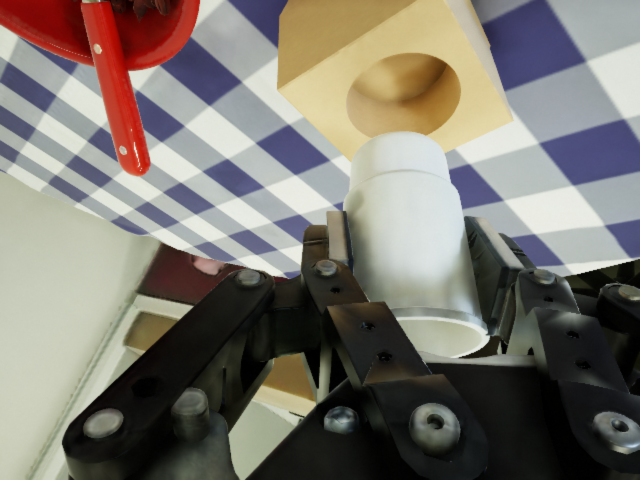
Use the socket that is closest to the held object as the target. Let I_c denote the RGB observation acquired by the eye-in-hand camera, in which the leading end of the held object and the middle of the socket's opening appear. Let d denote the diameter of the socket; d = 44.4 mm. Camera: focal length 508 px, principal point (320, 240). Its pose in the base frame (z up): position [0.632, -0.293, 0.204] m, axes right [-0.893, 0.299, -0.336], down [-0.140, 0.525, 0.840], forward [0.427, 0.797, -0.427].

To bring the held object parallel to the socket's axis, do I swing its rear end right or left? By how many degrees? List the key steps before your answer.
Leading end at (397, 155)
50 mm back along its center line: (405, 283)
If it were straight, that would be at (414, 277)
The difference has a component of 10.3 px left
At about 3.3 px/mm, that's 10.3 / 3.3 = 3.1 mm
Its rear end leans asin(3.1 / 50) = 4° that way, so its leading end points right
Answer: Right, 4°
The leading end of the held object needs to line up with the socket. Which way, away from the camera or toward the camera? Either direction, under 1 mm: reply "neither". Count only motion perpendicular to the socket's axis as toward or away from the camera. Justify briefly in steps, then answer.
Leading end at (397, 155), socket at (402, 101)
Gap along the axis ≈ 28.9 mm
Pushed straight in, it lands at (389, 100)
Its miss has a component of 3.7 px toward the camera
Scale that way ≈ 1.96 px/mm
Offset = 3.7 / 1.96 = 1.9 mm
Answer: Away
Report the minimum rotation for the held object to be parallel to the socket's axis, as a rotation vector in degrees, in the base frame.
[4, -4, 2]
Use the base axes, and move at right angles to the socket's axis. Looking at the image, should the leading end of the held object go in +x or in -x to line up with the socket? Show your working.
Move right ≈ 5.1 mm, along [-0.93, 0.06, -0.37]
Move away from the camera ≈ 1.9 mm, along [0.06, 1.00, 0.02]
x: 5.1 × -0.93 + 1.9 × 0.06 = -4.6 mm
Answer: -x
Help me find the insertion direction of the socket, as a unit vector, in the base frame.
[0.37, 0.00, -0.93]
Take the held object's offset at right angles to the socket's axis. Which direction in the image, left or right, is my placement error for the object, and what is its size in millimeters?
Left, 5.1 mm
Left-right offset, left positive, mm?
5.1 mm
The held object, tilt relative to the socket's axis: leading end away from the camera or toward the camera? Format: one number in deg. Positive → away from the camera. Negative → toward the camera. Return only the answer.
-5
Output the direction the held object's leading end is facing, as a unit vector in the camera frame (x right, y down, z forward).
[0.02, -0.88, 0.48]
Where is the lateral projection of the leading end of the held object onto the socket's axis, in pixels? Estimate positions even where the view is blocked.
(412, 156)
